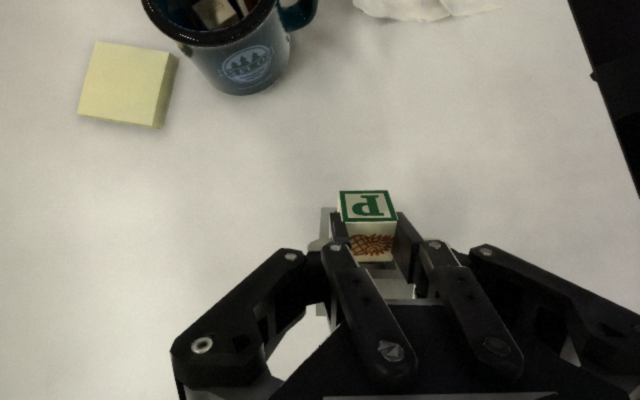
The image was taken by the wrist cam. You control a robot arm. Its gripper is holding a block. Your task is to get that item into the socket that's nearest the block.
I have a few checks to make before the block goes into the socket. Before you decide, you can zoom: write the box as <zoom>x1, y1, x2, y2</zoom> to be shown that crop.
<zoom>310, 170, 420, 280</zoom>
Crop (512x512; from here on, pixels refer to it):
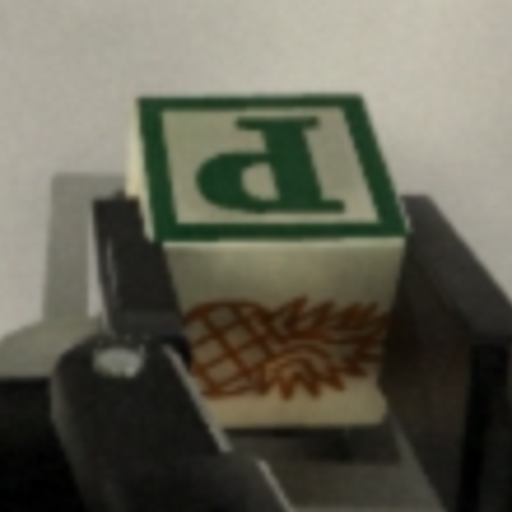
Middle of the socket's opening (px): [247, 388]
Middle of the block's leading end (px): [245, 345]
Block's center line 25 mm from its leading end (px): [261, 192]
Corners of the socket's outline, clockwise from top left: [116, 324], [356, 329], [404, 464], [120, 458]
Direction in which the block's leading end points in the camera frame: [0.00, 0.81, 0.58]
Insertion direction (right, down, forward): [0.00, 0.94, 0.35]
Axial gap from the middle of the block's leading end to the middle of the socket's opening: 5 mm
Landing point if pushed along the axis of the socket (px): [242, 381]
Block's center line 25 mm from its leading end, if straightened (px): [255, 165]
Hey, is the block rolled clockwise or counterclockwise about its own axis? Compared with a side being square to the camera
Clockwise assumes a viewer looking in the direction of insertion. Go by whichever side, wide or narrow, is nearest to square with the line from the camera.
Counterclockwise
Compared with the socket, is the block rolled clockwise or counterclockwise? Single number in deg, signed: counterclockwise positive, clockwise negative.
3
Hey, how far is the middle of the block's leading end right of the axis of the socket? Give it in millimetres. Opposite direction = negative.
-1
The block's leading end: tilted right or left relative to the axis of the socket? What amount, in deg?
Left, 2 deg
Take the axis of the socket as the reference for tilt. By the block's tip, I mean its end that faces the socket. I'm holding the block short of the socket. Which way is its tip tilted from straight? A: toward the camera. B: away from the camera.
B
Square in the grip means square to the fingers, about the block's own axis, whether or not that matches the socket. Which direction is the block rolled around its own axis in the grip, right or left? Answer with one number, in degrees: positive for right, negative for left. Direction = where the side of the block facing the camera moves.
-1
